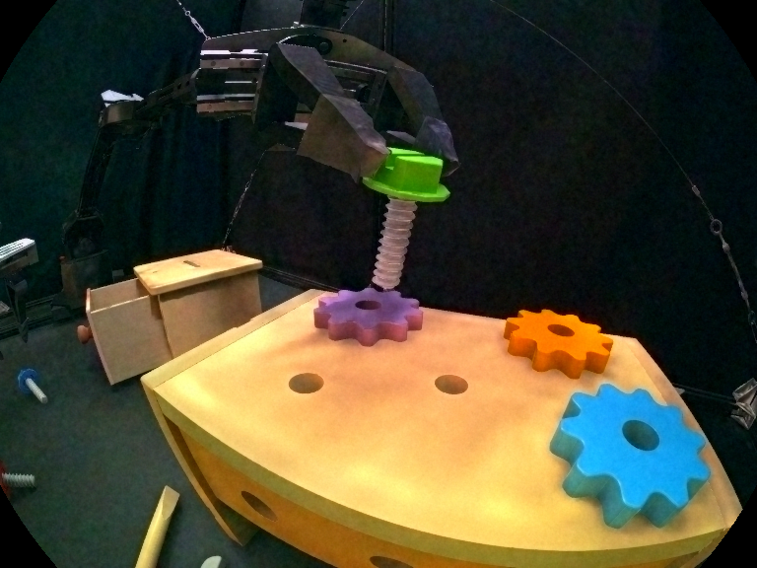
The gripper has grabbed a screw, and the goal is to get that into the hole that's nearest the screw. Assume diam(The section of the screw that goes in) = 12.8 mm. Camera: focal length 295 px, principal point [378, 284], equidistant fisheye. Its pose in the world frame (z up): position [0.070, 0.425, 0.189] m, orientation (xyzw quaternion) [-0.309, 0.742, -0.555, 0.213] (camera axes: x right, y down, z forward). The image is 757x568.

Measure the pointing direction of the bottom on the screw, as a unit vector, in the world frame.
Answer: [0.30, -0.12, -0.95]

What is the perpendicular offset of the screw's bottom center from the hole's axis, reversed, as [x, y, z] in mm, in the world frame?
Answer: [8.6, 1.0, 0.0]

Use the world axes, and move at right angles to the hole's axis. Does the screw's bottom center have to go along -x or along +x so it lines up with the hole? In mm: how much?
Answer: +x, 9 mm

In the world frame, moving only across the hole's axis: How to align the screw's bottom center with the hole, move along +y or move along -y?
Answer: +y

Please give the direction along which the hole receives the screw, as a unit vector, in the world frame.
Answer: [0.00, 0.00, -1.00]

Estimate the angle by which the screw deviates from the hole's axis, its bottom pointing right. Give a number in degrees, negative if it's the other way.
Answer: -8

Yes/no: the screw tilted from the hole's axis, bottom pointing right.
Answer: no

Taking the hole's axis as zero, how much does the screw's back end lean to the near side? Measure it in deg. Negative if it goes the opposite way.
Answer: 17

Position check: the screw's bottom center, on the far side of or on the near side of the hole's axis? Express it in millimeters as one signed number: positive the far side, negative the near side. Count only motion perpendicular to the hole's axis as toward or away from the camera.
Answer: -5

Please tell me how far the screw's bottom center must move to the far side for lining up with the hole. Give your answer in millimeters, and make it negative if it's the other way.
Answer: 5

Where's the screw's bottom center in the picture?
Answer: [383, 283]

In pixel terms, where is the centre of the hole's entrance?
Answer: [368, 304]

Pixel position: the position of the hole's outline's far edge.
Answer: [369, 299]

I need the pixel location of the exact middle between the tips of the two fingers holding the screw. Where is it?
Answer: [423, 170]

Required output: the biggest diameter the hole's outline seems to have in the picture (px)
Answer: 27 px

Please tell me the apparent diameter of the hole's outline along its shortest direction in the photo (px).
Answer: 10 px

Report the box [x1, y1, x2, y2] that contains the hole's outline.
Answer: [355, 300, 382, 309]

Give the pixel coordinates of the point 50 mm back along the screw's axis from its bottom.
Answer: [405, 177]

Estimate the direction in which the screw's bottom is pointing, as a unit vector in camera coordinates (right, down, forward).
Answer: [-0.16, 0.81, 0.56]

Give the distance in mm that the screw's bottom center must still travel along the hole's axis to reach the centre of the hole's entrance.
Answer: 13 mm

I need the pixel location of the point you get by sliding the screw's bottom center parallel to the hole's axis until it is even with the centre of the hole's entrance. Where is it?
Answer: [382, 308]
